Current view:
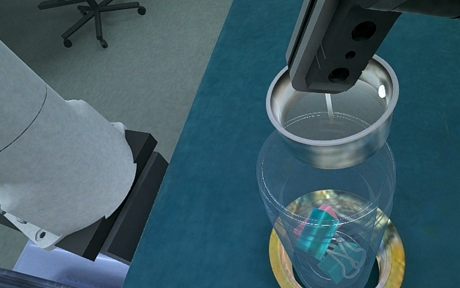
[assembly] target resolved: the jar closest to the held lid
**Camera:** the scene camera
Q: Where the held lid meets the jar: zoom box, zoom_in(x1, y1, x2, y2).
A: zoom_in(210, 0, 460, 250)
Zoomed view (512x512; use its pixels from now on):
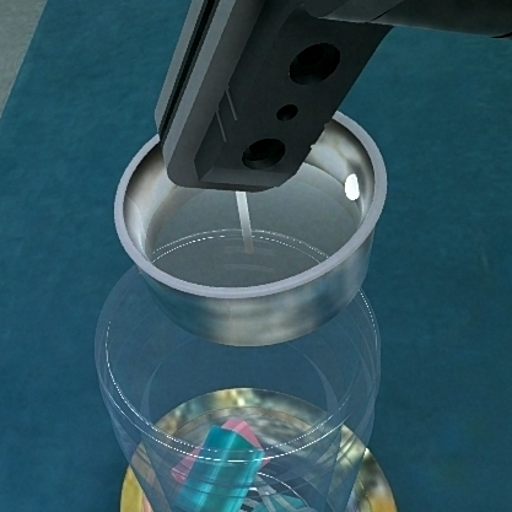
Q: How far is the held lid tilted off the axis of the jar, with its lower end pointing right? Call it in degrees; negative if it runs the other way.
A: +3.7
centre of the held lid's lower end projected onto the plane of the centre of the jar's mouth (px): [250, 277]
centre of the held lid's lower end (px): [249, 252]
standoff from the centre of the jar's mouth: 10.0 mm
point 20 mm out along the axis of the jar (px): [222, 281]
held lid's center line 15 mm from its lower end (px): [243, 208]
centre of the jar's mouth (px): [227, 332]
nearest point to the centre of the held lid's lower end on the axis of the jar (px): [224, 308]
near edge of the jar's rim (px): [233, 449]
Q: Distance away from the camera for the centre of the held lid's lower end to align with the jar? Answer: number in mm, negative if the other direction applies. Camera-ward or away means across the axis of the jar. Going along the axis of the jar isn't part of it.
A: -14.4
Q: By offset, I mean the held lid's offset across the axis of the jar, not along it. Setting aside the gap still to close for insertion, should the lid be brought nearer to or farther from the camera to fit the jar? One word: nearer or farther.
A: nearer
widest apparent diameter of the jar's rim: 255 px
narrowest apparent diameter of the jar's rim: 209 px
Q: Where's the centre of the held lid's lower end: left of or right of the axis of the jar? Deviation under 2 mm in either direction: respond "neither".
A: right
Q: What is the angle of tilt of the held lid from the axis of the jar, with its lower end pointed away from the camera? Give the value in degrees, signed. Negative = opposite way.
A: +0.6
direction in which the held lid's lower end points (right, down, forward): [0.35, 0.54, 0.77]
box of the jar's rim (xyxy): [108, 237, 362, 446]
